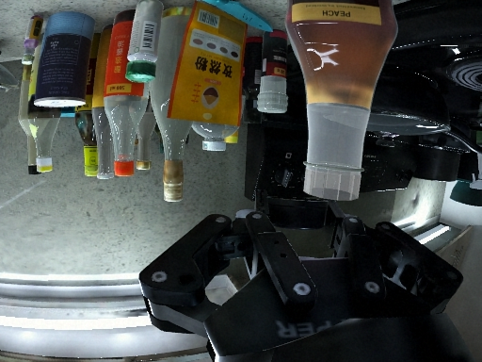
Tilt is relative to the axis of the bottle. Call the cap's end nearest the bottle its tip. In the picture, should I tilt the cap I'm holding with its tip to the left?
No
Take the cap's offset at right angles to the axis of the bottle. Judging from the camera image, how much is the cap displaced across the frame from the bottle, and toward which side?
22 mm toward the left
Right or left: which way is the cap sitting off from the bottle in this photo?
left
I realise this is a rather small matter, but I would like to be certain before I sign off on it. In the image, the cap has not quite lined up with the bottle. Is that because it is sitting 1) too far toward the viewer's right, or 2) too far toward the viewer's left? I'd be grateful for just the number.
2
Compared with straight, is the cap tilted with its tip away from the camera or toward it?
It's tilted with its tip away from the camera.
